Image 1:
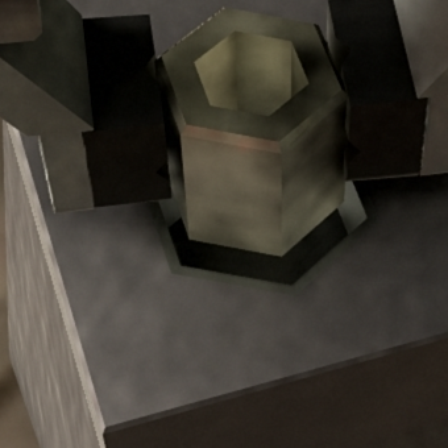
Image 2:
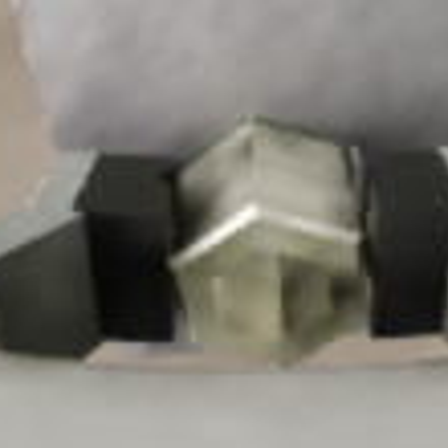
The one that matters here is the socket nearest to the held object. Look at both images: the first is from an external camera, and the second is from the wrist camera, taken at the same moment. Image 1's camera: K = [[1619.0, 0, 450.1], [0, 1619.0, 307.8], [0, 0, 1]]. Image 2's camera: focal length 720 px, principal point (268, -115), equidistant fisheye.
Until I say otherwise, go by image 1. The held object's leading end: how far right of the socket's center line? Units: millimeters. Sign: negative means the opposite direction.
-0.6
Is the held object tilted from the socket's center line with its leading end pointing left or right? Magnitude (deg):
0°
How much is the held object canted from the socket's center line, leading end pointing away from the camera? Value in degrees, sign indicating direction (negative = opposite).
-1
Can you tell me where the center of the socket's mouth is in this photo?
(259, 198)
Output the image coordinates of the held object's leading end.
(254, 184)
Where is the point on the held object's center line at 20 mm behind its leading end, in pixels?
(251, 83)
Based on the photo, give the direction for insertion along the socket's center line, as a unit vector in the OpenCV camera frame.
[-0.08, 0.52, 0.85]
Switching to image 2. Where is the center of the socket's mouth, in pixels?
(271, 206)
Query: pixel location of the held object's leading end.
(268, 196)
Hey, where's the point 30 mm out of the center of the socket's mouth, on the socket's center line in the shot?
(276, 360)
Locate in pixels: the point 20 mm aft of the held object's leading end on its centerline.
(272, 287)
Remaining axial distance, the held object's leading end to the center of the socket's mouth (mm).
0.6 mm
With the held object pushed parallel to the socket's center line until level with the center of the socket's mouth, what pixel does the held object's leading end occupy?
(268, 194)
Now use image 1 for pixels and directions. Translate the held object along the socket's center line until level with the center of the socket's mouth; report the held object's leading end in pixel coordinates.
(254, 187)
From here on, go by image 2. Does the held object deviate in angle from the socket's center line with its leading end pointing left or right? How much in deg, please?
Left, 1°
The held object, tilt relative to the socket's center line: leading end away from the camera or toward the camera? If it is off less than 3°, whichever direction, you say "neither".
neither
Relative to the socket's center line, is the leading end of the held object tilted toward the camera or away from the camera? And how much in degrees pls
Away, 1°
